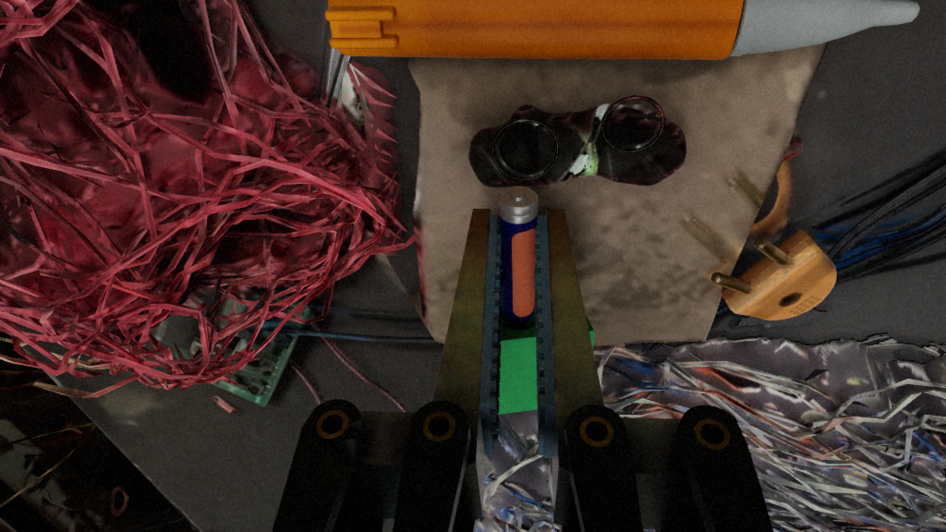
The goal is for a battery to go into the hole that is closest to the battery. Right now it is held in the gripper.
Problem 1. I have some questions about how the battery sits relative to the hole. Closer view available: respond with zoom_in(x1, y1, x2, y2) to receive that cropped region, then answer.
zoom_in(410, 190, 610, 390)
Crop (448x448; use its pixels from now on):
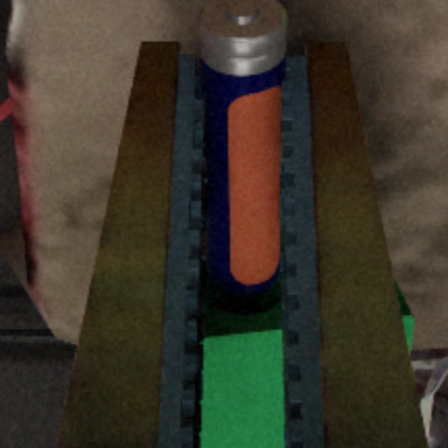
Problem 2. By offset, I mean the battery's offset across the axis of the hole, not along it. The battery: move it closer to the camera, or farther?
Closer
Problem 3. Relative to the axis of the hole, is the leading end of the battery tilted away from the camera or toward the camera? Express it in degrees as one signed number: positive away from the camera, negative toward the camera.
+9
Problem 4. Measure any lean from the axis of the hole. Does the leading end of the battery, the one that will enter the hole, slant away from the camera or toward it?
away
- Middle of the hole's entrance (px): (243, 288)
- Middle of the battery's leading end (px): (244, 269)
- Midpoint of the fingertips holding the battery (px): (243, 130)
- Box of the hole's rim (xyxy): [202, 262, 284, 314]
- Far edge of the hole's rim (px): (243, 262)
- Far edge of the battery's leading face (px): (244, 242)
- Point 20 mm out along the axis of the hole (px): (246, 167)
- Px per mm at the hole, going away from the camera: 4.6
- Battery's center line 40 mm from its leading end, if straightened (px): (250, 8)
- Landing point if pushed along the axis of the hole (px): (244, 278)
